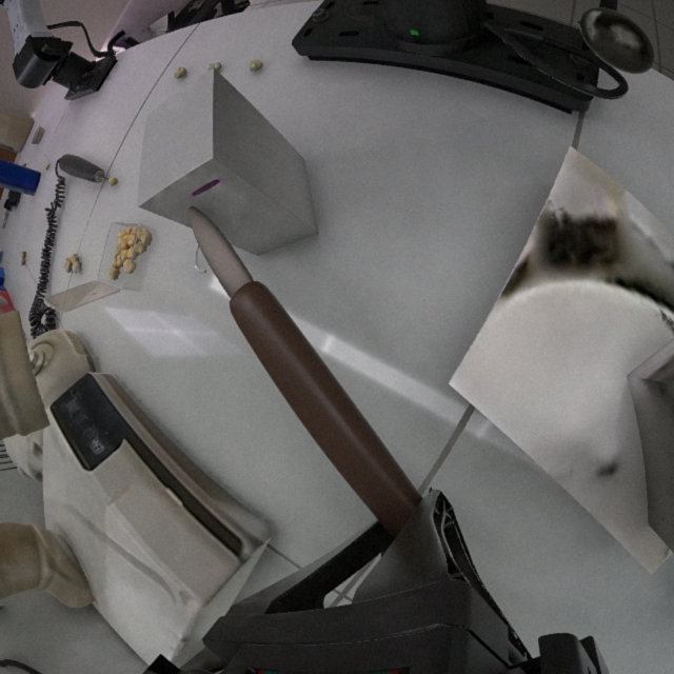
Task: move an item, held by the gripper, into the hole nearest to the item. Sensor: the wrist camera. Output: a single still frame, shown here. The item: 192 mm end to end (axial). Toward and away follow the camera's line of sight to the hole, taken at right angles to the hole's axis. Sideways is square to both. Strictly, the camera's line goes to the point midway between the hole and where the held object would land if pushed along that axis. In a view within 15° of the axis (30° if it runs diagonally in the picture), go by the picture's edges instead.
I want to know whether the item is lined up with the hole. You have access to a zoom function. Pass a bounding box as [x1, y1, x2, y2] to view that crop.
[130, 150, 310, 330]
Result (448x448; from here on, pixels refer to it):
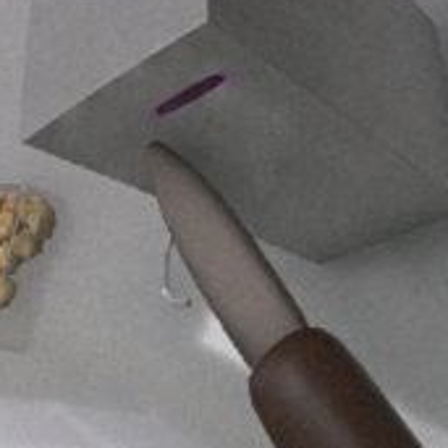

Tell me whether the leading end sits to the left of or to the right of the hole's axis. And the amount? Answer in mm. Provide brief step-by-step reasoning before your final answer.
Leading end at (150, 144), hole at (189, 94)
Gap along the axis ≈ 2.6 mm
Pushed straight in, it lands at (150, 131)
Its miss has a component of 40.2 px to the left
Scale that way ≈ 6.3 px/mm
Offset = 40.2 / 6.3 = 6.4 mm
Answer: left, 6.4 mm

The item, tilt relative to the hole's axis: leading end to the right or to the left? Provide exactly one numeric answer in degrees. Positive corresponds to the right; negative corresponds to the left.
-24

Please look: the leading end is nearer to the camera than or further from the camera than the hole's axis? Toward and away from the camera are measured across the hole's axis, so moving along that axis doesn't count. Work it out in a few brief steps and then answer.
Leading end at (150, 144), hole at (189, 94)
Gap along the axis ≈ 2.6 mm
Pushed straight in, it lands at (150, 131)
Its miss has a component of 33.3 px further from the camera
Scale that way ≈ 3.44 px/mm
Offset = 33.3 / 3.44 = 9.7 mm
Answer: further

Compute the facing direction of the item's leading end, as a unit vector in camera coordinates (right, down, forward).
[-0.58, -0.81, 0.04]

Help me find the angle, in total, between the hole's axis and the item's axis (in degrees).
25 deg
